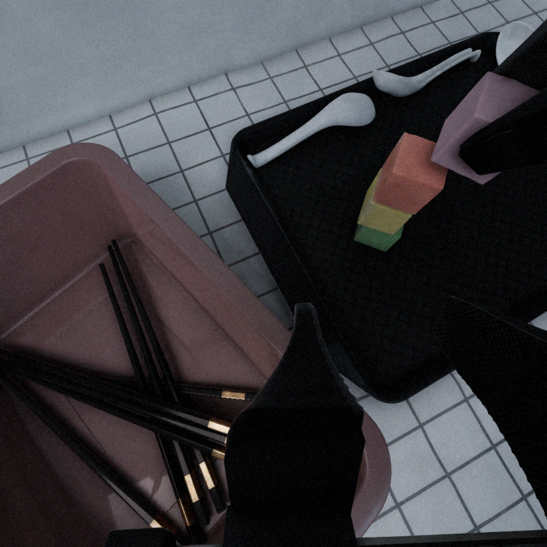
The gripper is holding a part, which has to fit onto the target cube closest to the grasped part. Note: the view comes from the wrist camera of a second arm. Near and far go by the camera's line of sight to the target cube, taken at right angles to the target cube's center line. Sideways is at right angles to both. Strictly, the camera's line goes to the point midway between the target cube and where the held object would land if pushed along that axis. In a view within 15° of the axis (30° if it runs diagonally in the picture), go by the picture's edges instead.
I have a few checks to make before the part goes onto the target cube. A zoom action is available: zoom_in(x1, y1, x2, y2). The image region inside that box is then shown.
zoom_in(347, 60, 547, 260)
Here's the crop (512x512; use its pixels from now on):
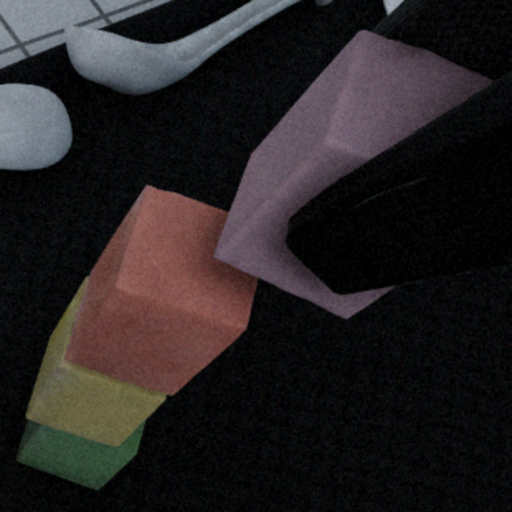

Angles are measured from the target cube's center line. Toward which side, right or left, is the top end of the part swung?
right

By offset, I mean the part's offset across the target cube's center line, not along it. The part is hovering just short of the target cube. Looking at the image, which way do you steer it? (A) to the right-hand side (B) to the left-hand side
B

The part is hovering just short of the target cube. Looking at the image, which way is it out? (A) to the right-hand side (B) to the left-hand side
A

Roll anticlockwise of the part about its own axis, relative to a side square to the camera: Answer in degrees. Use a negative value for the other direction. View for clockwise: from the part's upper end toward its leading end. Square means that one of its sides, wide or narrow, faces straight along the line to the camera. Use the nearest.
22

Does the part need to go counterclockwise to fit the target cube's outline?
Yes

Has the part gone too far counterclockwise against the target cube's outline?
No
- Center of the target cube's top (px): [195, 252]
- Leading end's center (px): [296, 235]
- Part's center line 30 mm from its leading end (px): [411, 130]
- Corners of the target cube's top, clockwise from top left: [144, 181], [273, 221], [249, 328], [114, 285]
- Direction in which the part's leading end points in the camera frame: [-0.09, 0.27, 0.96]
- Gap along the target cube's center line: 14.9 mm
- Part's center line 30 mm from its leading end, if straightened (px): [400, 128]
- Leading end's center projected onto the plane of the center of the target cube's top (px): [257, 275]
